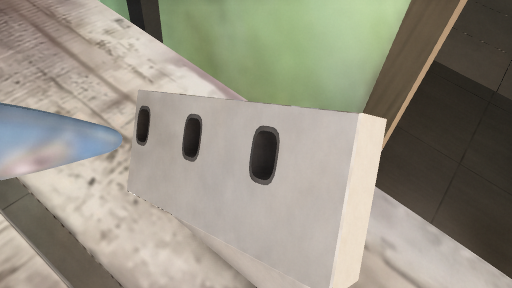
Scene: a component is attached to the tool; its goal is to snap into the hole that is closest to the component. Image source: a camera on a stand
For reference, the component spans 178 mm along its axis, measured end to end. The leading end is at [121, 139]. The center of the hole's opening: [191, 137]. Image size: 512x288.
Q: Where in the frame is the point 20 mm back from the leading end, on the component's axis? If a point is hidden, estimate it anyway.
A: [43, 140]

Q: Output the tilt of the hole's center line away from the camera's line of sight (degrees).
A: 52°

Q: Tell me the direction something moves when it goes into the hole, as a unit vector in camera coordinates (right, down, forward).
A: [0.65, 0.03, 0.76]

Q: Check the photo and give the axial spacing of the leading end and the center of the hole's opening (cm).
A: 2.5 cm

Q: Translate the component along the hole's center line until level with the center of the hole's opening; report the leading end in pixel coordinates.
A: [190, 142]

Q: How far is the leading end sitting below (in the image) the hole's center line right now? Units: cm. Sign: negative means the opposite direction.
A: 0.2

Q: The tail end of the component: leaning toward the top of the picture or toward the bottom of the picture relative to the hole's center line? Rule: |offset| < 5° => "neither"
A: neither

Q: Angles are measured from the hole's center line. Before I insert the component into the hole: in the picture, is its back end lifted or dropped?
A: Dropped

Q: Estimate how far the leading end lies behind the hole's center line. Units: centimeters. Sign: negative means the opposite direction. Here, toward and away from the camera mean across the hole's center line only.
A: 0.0
